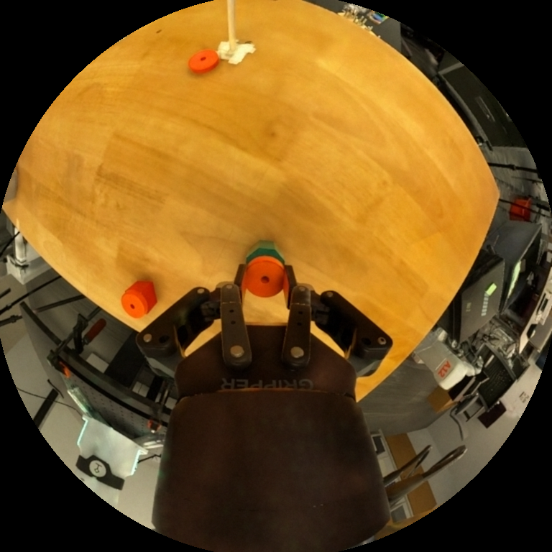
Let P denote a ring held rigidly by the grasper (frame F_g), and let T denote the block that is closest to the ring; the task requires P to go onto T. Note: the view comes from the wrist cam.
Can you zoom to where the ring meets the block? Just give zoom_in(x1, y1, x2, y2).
zoom_in(210, 220, 310, 320)
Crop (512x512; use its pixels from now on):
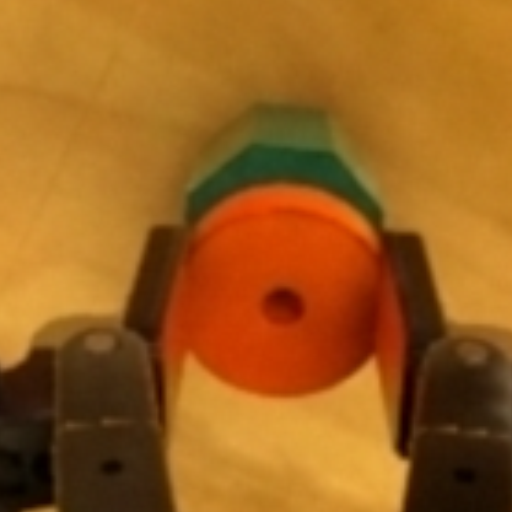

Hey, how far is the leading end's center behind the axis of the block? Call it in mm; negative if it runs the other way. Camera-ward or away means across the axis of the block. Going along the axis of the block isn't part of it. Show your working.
Leading end at (283, 281), block at (282, 243)
Gap along the axis ≈ 12.6 mm
Pushed straight on, it lands at (282, 256)
Its miss has a component of 12.6 px away from the viewer
Scale that way ≈ 5.0 px/mm
Offset = 12.6 / 5.0 = 2.5 mm
Answer: +2.5

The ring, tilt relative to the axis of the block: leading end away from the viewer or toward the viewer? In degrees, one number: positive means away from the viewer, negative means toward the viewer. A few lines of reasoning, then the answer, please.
If it were straight, the ring would be seen about 22° from end-on
It's seen about 28° from end-on
Its rear end leans 28 - 22 = 6° away from the viewer, so its leading end points toward the viewer
Answer: -6

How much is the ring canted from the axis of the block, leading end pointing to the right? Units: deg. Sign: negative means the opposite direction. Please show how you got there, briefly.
Leading end at (283, 281)
10 mm back along its center line: (283, 309)
If it were straight, that would be at (283, 304)
The difference has a component of 0.8 px to the left
At about 5.98 px/mm, that's 0.8 / 5.98 = 0.1 mm
Its rear end leans asin(0.1 / 10) = 1° that way, so its leading end points to the right
Answer: +1
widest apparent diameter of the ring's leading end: 208 px
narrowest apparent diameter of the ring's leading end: 184 px
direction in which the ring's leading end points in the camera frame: [-0.04, -0.47, 0.88]
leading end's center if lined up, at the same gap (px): (283, 268)
